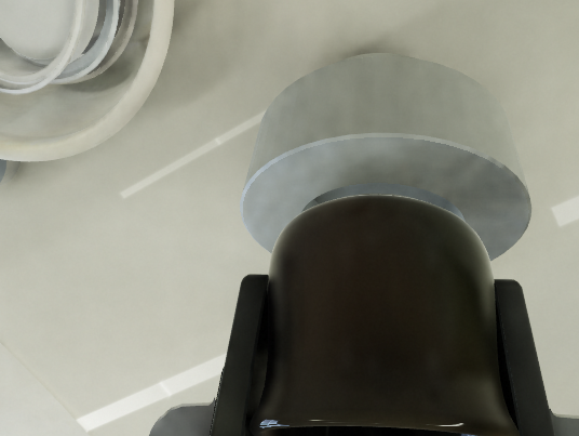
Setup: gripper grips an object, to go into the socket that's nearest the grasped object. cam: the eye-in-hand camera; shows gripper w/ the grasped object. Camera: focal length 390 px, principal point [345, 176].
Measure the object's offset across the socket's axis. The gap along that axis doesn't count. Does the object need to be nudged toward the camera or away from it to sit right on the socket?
Away from it
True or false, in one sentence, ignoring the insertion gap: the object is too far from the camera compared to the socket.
False, it is not too far from the camera.
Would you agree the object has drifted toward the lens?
Yes
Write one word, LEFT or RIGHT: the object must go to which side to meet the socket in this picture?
RIGHT
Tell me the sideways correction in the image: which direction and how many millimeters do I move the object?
Right, 1.0 mm
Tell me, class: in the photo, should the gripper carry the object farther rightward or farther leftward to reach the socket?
It should carry it farther rightward.
